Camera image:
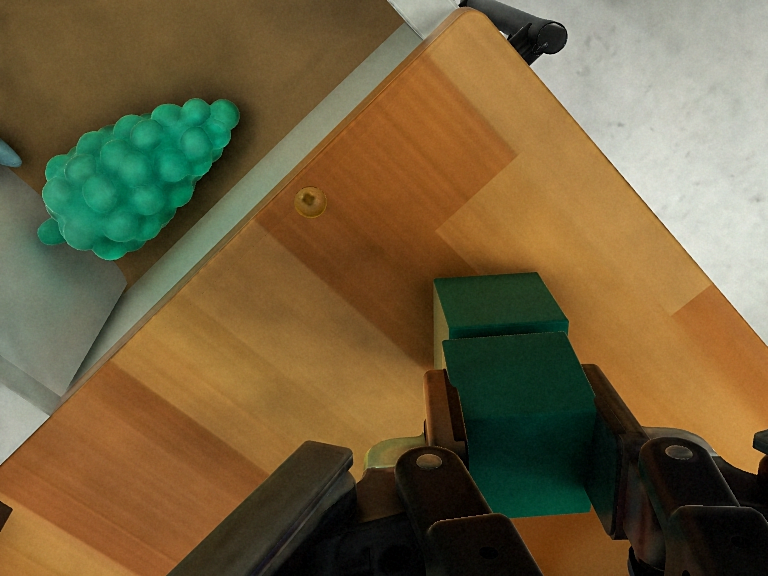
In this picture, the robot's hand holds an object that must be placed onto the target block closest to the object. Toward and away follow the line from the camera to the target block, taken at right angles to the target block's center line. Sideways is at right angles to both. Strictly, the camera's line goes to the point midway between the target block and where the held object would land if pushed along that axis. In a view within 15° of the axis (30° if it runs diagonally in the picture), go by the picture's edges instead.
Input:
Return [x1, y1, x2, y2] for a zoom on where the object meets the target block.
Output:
[420, 250, 700, 530]
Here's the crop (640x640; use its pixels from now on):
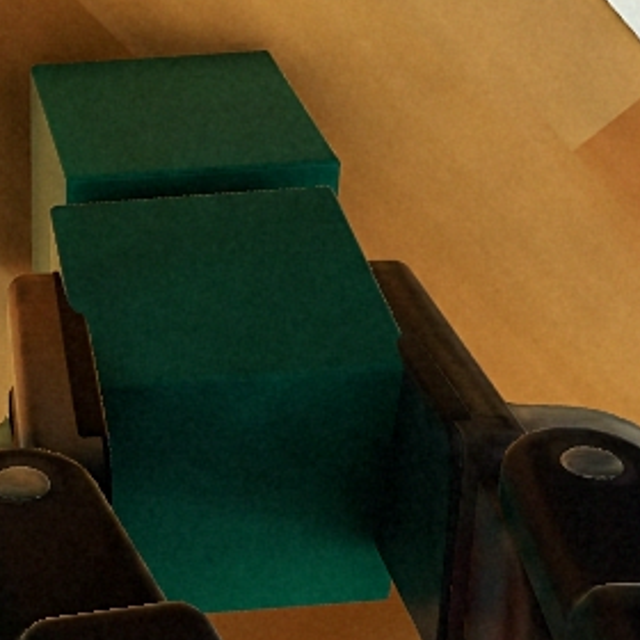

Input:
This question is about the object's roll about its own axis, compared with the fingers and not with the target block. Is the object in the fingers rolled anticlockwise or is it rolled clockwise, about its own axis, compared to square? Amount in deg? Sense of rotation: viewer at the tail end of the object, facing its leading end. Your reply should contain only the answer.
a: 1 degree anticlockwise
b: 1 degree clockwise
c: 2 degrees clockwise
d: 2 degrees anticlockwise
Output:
d

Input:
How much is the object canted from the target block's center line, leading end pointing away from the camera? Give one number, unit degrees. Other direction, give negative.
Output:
-3

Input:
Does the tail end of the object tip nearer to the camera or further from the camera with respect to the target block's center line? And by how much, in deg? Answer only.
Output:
further, 3 degrees

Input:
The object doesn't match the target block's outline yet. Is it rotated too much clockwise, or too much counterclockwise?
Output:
It's rotated too much counterclockwise.

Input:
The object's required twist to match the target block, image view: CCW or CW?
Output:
CW

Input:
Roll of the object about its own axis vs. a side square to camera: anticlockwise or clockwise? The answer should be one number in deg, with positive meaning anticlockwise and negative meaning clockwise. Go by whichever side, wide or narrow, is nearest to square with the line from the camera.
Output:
-15

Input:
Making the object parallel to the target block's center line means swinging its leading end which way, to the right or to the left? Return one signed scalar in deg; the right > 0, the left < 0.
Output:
-3
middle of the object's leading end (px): [187, 307]
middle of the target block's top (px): [200, 287]
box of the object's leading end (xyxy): [48, 182, 332, 422]
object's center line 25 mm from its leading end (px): [236, 469]
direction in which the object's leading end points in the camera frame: [-0.04, -0.49, 0.87]
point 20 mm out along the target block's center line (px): [245, 396]
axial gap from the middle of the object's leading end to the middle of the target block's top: 3.6 mm
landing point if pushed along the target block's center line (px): [180, 289]
